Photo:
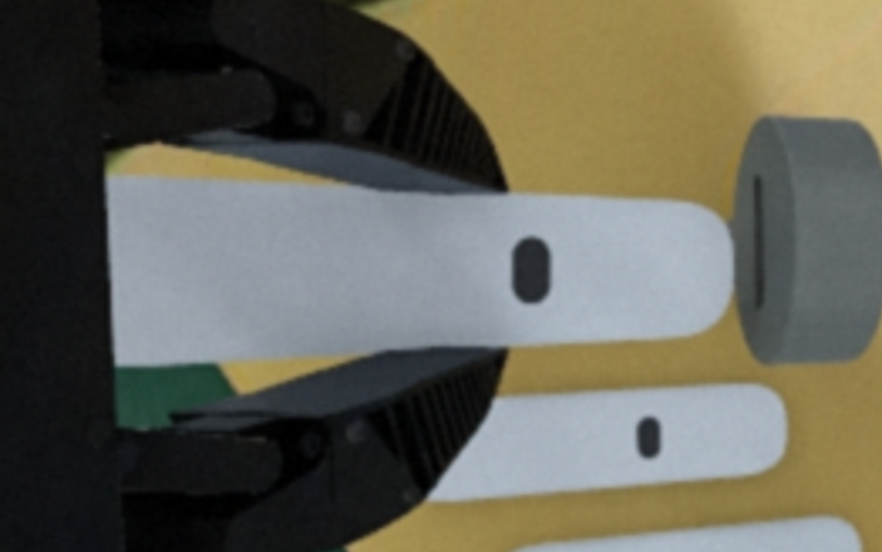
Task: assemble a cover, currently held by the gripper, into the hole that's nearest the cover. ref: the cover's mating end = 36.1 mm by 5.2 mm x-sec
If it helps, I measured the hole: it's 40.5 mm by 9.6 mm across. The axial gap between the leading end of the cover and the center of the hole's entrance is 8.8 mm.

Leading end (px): (733, 269)
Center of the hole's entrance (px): (758, 241)
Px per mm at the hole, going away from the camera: 0.8
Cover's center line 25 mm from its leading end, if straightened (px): (648, 269)
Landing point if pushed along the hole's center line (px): (762, 269)
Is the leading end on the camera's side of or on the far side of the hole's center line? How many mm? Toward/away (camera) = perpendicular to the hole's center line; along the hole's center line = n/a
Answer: Can't tell exactly from this view: probably between 15.0 mm to the camera's side and 2.0 mm to the far side. A closer look or another angle would help.
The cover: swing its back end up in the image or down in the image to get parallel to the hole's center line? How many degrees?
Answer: 0 degrees
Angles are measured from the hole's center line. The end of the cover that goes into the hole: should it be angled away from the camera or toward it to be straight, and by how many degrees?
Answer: Toward the camera, 15°
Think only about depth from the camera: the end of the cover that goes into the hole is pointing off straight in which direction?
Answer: Away from the camera
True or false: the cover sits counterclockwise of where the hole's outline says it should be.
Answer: False.
